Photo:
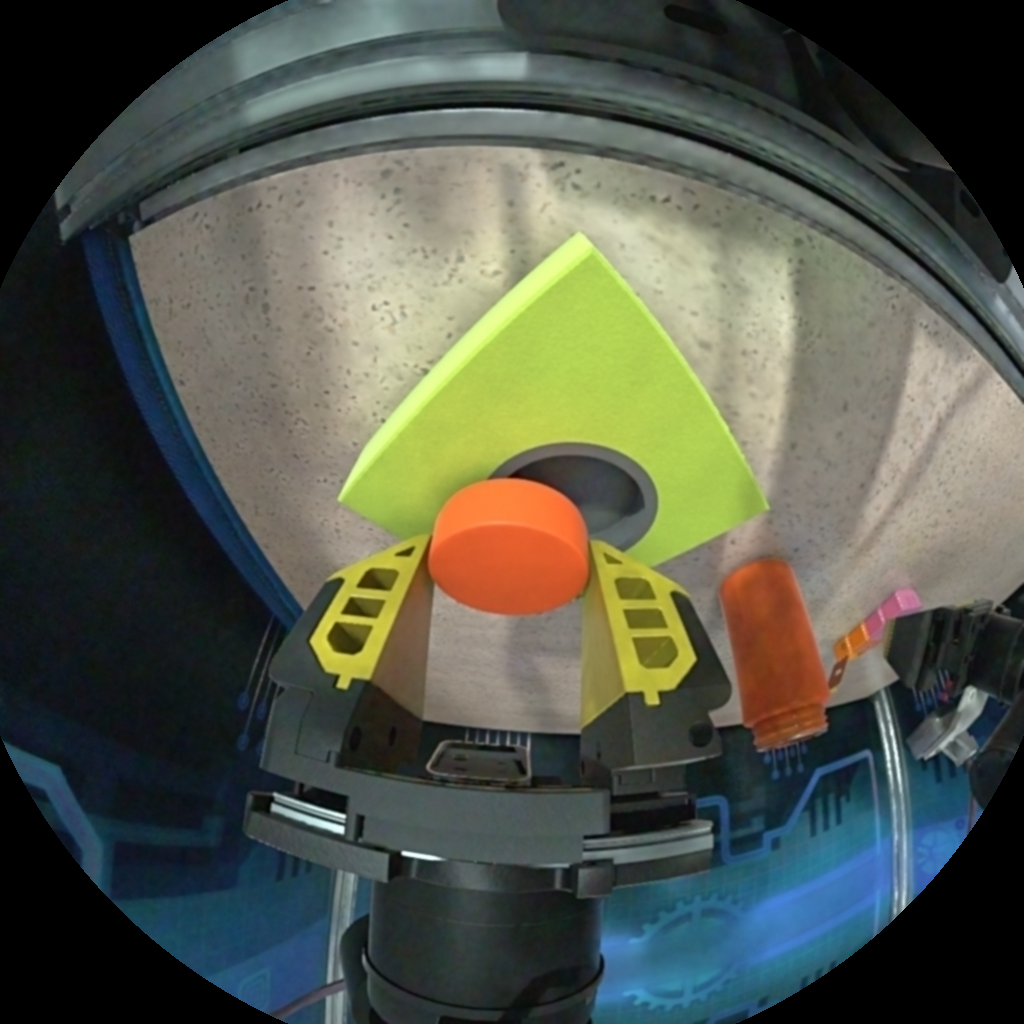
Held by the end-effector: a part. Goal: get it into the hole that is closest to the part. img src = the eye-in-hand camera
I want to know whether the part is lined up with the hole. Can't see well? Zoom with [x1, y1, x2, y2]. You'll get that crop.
[330, 280, 790, 740]
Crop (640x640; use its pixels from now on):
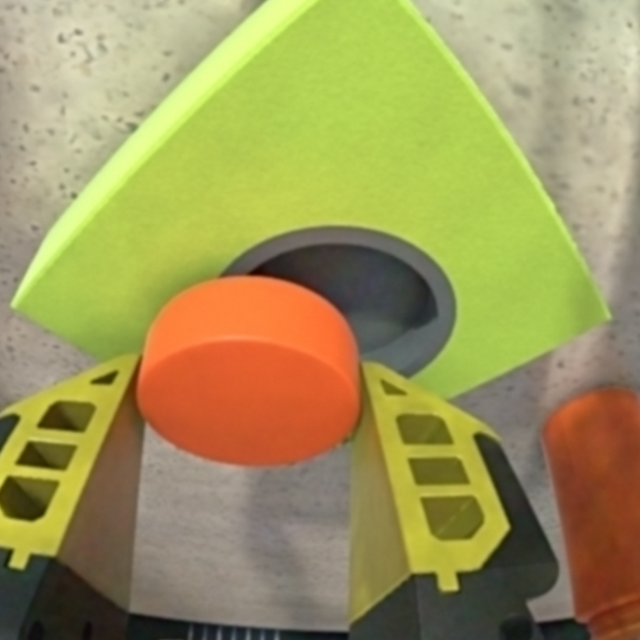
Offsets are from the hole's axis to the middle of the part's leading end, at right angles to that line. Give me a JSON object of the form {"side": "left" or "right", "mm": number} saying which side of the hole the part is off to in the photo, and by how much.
{"side": "left", "mm": 19}
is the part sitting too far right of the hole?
no
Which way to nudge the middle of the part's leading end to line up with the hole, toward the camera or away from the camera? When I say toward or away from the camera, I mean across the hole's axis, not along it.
Toward
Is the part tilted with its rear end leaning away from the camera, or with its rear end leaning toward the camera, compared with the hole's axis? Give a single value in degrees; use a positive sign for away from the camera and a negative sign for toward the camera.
-1.4
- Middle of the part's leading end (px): (252, 352)
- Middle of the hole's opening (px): (332, 326)
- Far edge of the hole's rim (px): (324, 388)
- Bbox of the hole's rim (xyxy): [225, 243, 438, 388]
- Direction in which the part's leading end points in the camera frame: [0.06, -0.72, 0.69]
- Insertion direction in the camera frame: [0.07, -0.74, 0.67]
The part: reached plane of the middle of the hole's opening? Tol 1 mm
No
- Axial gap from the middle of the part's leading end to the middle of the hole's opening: 5 mm
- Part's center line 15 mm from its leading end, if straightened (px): (247, 403)
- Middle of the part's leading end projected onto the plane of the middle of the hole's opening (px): (253, 338)
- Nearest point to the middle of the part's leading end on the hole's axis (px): (332, 341)
